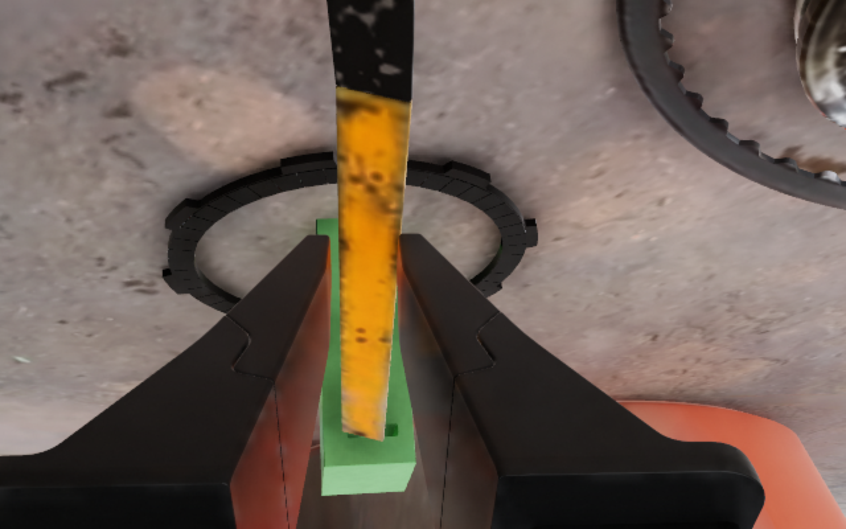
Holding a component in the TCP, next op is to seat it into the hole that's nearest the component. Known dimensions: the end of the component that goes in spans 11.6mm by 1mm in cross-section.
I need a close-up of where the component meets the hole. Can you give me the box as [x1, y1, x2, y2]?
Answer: [300, 370, 440, 510]
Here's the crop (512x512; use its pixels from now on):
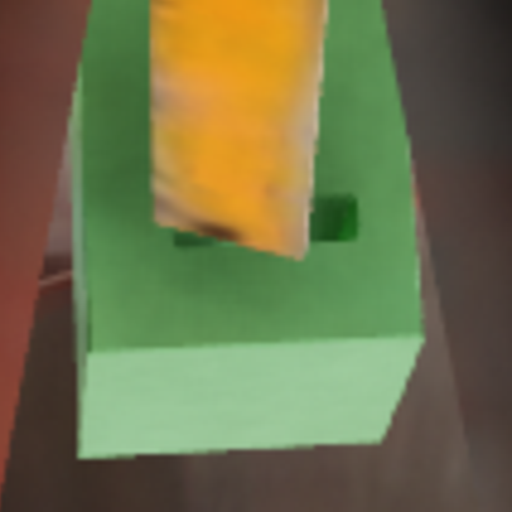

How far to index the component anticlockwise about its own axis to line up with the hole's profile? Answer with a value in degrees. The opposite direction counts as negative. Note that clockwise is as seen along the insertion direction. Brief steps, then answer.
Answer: Across its leading end, its midline runs from (154, 217) to (304, 256)
Matched to the hole, that would run from (151, 241) to (307, 232)
So it's rolled about 19° clockwise
So: 19

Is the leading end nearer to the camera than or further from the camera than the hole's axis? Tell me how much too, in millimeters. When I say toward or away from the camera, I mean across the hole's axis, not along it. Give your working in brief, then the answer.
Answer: Leading end at (229, 236), hole at (265, 221)
Gap along the axis ≈ 6.0 mm
Pushed straight in, it lands at (225, 259)
Its miss has a component of 45.9 px nearer to the camera
Scale that way ≈ 13.0 px/mm
Offset = 45.9 / 13.0 = 3.5 mm
So: Nearer, 3.5 mm

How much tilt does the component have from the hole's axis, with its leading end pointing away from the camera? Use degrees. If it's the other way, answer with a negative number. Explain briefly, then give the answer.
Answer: If it were straight, the component would be seen about 17° from end-on
It's seen about 21° from end-on
Its tail end leans 21 - 17 = 4° further from the camera, so its leading end points nearer to the camera
So: -4

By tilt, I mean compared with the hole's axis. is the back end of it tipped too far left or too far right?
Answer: left

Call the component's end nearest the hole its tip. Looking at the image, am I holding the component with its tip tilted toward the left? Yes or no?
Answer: No
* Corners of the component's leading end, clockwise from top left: (156, 211), (306, 249), (303, 262), (153, 223)
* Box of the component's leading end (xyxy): [153, 211, 306, 262]
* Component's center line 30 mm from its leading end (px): (231, 72)
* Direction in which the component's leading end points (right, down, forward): [-0.06, 0.52, 0.85]
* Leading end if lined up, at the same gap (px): (270, 197)
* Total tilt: 5 degrees
